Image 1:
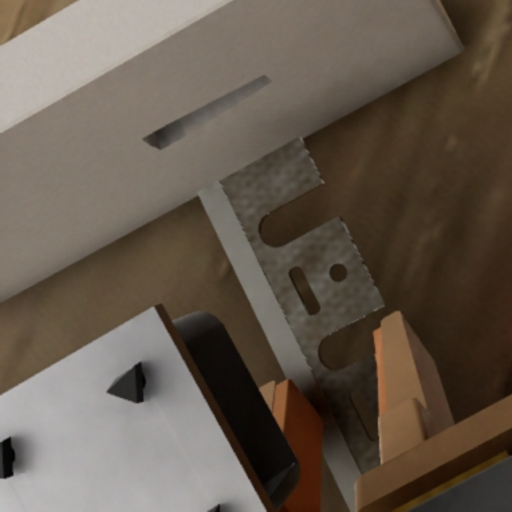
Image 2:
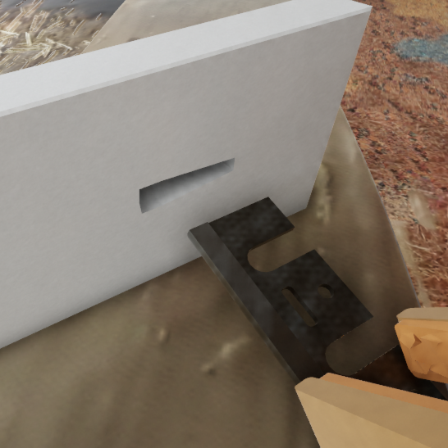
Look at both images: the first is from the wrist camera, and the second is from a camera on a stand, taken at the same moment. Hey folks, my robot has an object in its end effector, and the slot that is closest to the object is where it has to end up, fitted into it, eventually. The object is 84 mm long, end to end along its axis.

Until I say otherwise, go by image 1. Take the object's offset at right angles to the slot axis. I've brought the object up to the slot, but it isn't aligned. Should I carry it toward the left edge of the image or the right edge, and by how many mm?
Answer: The left edge, 3.8 mm

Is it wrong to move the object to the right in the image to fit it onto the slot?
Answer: Yes

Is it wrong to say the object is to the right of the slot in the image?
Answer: No

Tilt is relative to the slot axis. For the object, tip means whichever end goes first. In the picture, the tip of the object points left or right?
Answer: left

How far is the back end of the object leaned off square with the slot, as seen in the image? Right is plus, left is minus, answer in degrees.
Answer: 5°

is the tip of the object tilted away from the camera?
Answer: no

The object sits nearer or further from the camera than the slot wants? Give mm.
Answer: Further, 1.5 mm.

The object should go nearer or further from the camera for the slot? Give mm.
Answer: Nearer, 1.5 mm.
